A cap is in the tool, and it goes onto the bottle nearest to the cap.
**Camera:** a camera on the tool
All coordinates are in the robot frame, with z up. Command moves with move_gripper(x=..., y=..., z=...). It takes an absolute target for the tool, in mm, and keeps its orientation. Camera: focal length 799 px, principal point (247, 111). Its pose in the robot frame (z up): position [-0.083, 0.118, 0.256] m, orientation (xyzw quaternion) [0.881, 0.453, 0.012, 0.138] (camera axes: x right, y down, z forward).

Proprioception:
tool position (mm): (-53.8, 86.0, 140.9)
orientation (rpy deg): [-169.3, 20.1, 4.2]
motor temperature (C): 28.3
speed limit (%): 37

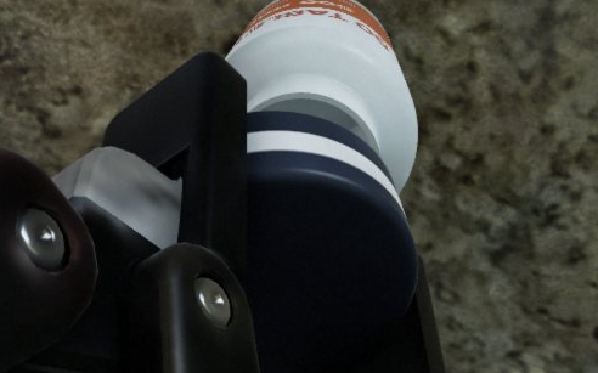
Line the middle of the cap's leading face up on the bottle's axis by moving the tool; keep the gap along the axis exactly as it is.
move_gripper(x=-46.7, y=85.8, z=140.9)
